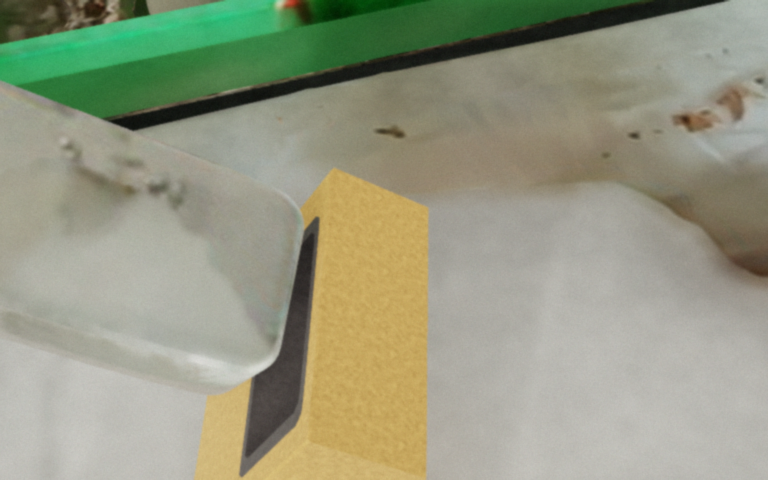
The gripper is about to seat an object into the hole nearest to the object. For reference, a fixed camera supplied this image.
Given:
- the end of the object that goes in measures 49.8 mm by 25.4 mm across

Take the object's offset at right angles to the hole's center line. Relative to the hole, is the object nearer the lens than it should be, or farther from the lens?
Farther
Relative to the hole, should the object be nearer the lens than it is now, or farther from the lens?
Nearer
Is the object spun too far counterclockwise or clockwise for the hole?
Clockwise
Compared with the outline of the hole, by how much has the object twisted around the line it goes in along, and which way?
Clockwise, 14°.
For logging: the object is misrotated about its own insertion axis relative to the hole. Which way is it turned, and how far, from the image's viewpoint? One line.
clockwise 14 degrees
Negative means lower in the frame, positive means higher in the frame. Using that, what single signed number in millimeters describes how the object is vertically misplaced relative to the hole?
+8.6 mm
